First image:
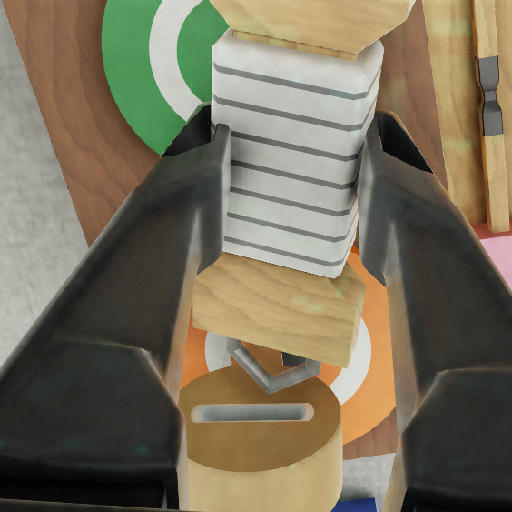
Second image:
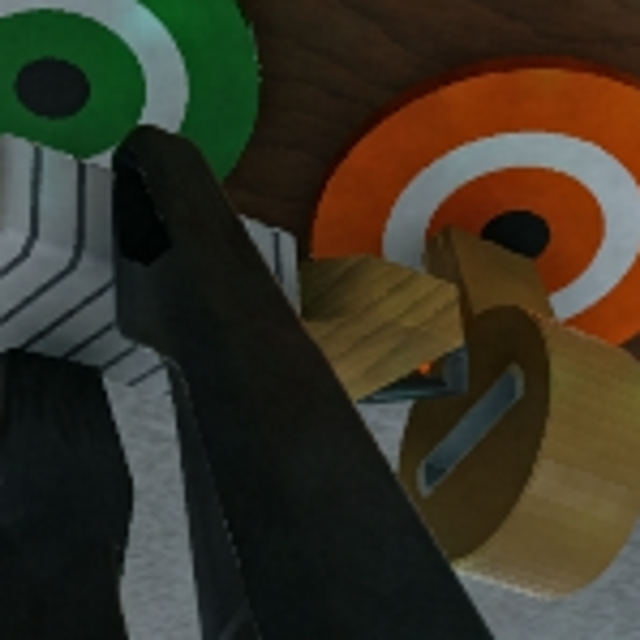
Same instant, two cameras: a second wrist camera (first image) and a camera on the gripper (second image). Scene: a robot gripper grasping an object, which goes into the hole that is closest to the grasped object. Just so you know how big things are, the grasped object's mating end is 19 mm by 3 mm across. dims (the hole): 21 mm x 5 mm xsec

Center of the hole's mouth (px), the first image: (252, 412)
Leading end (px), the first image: (269, 390)
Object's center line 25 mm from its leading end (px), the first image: (278, 296)
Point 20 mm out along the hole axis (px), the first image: (246, 325)
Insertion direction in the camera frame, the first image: [0.04, 0.89, 0.45]
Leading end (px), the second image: (464, 386)
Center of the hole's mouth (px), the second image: (468, 431)
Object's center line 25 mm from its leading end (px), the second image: (318, 342)
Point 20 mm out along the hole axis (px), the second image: (338, 383)
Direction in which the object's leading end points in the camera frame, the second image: [0.74, 0.30, 0.60]
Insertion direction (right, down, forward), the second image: [0.84, 0.36, 0.40]
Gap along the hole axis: 2.3 mm
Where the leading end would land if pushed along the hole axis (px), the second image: (478, 392)
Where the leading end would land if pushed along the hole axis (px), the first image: (270, 400)
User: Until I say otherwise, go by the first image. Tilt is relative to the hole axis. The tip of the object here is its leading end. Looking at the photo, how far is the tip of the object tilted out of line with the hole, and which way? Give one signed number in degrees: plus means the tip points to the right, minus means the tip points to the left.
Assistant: -5°
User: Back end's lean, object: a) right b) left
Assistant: a
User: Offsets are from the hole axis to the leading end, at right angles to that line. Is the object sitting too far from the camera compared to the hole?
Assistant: Yes
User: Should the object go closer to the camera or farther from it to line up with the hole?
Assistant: Closer
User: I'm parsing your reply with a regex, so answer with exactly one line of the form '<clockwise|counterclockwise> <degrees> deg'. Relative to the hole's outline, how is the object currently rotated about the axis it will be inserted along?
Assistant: clockwise 16 deg
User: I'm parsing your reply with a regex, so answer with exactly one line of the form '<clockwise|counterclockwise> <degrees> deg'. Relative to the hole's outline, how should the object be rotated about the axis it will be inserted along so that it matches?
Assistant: counterclockwise 16 deg
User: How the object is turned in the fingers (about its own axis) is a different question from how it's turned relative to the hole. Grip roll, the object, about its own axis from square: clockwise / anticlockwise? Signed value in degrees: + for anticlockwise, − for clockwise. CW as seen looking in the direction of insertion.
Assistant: -16
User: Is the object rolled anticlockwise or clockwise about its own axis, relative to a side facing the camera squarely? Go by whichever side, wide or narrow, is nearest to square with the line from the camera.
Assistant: Clockwise
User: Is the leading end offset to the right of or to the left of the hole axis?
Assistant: Right
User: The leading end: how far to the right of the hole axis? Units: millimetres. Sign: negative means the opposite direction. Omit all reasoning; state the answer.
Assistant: 3.7
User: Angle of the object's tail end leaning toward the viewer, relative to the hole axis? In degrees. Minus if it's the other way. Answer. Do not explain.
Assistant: 13
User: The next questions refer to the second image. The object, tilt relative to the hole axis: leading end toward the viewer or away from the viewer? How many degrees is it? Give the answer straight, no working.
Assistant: 13° away
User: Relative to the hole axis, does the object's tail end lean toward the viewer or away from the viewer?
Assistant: Toward
